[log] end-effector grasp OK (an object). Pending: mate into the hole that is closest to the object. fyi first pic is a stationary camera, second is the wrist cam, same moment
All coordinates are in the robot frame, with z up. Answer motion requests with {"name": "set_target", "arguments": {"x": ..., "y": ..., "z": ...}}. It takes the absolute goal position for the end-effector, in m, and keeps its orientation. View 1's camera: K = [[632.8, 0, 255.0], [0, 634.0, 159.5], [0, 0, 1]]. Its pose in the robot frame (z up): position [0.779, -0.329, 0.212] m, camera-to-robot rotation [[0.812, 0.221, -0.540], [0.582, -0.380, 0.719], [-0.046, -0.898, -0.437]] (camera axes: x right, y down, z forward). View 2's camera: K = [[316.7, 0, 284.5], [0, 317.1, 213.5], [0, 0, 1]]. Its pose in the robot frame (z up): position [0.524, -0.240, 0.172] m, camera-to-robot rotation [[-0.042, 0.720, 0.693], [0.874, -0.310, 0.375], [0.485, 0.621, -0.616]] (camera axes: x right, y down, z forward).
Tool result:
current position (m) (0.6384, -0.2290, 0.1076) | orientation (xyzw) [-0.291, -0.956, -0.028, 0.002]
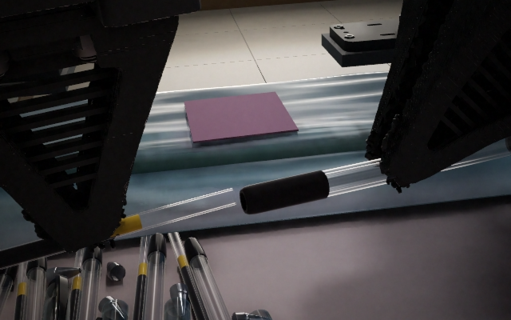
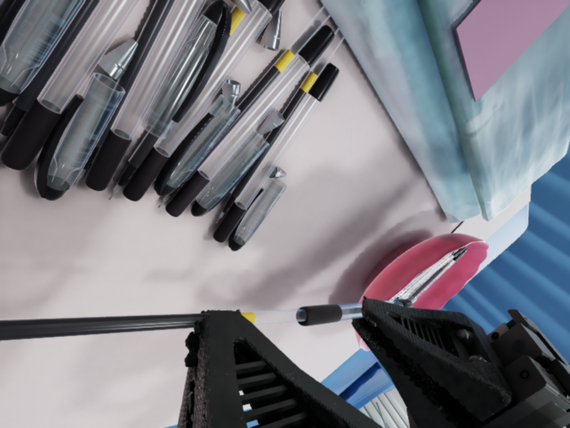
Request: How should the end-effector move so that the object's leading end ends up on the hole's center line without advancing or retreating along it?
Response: {"name": "set_target", "arguments": {"x": 0.6407, "y": -0.2305, "z": 0.1064}}
